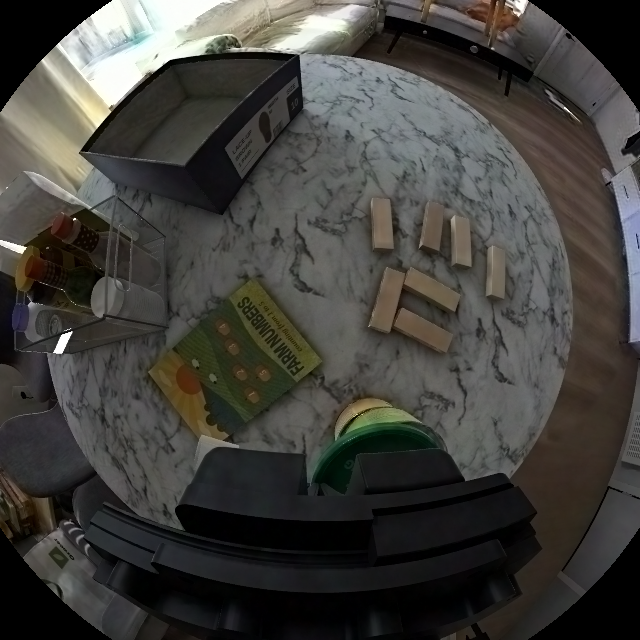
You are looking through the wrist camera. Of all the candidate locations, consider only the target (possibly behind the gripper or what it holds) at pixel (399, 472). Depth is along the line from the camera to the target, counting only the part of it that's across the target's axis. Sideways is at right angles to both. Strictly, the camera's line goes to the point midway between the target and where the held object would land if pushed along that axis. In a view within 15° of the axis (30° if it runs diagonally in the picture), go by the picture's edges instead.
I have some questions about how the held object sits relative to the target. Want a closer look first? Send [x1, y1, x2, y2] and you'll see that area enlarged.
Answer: [270, 280, 580, 590]
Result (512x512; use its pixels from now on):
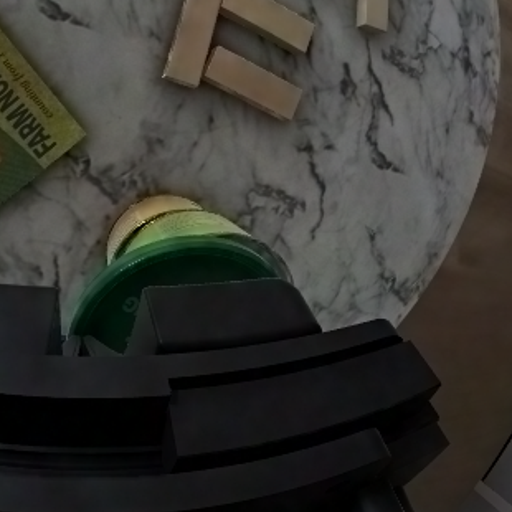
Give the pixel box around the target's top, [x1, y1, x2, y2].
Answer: [124, 233, 294, 390]
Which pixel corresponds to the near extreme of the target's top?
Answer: (176, 245)
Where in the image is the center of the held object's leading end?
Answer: (181, 338)
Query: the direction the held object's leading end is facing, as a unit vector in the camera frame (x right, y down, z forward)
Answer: [0.00, 0.09, 1.00]
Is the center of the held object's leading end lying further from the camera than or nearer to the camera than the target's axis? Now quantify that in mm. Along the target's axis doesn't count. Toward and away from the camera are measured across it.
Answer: Nearer, 17.4 mm
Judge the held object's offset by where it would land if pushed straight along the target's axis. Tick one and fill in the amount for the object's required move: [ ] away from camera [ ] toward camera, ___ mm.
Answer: Away from camera, 17.4 mm
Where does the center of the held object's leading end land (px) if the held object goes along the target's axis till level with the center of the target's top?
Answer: (168, 306)
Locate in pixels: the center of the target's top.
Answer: (213, 318)
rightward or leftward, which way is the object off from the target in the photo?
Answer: leftward
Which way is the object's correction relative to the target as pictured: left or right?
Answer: Right
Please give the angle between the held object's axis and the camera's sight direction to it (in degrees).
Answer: 34°
